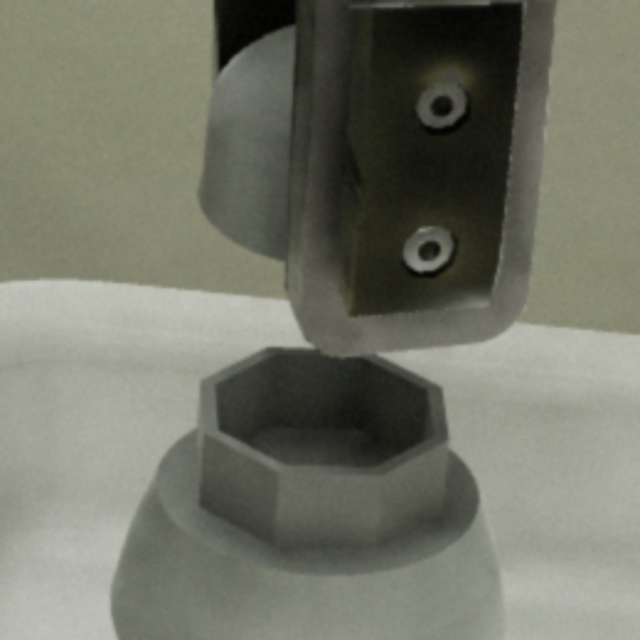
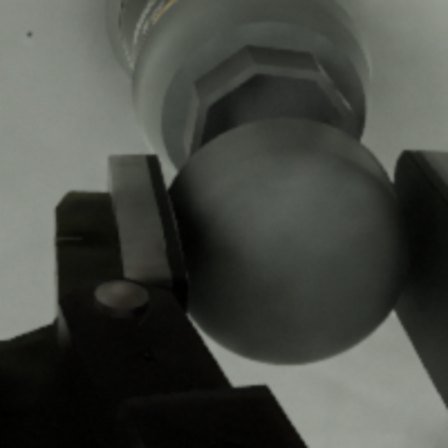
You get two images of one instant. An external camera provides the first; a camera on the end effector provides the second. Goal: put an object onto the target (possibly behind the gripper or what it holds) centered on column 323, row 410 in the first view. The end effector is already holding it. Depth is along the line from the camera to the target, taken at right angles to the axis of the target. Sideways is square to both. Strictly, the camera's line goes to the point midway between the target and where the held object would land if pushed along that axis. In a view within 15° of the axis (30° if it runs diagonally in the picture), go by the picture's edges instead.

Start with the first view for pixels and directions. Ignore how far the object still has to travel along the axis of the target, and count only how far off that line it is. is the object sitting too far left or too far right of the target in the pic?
too far right
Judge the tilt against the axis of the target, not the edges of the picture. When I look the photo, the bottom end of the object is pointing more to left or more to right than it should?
right
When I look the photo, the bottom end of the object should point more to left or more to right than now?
left
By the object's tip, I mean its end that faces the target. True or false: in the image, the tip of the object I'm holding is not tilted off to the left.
True
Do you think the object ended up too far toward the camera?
Yes
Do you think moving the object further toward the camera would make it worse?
Yes
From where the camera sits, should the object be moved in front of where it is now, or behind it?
behind
